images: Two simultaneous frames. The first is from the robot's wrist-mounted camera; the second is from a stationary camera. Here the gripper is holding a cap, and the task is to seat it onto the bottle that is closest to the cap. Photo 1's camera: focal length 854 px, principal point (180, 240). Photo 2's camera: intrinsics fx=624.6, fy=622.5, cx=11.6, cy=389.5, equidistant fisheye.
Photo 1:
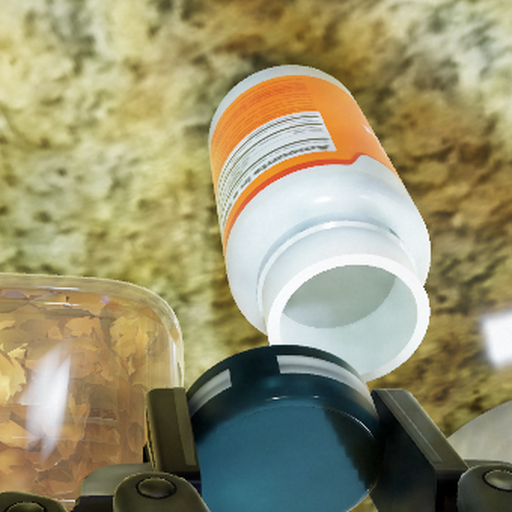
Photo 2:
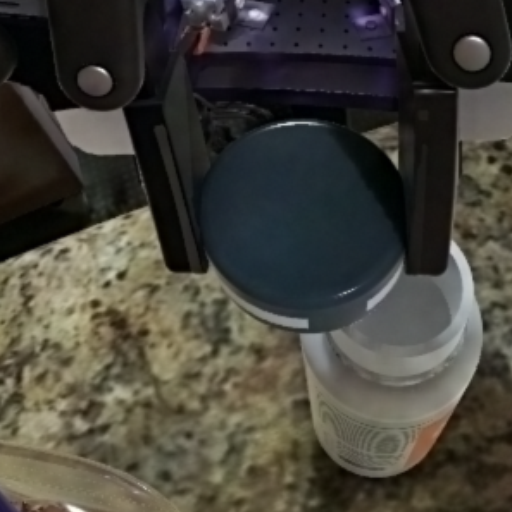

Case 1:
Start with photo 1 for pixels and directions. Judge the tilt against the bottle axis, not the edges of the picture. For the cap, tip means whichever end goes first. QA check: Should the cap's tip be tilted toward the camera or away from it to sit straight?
The tip should be tilted 4° away from the camera.
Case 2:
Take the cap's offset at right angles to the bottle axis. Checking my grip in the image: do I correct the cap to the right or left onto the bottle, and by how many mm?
Right, 20.0 mm
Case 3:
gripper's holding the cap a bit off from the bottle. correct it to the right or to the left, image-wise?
to the right
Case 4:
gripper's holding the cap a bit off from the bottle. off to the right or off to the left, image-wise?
to the left
